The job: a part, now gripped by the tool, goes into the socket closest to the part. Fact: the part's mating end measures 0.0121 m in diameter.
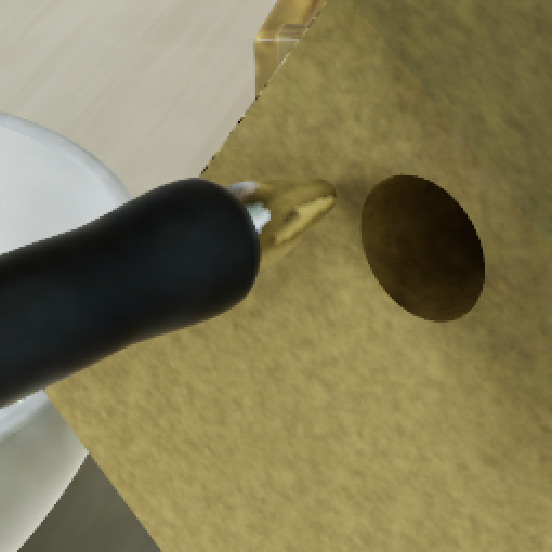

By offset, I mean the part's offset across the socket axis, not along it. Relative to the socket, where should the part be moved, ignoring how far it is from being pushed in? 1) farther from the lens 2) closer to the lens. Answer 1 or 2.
2

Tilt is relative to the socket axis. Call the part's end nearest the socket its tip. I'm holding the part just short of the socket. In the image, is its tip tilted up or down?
Down

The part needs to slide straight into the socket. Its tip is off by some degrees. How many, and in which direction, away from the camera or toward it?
2.3 degrees, away from the camera.

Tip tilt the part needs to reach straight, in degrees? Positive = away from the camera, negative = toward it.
-2.3°

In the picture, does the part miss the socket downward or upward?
It misses upward in the picture.
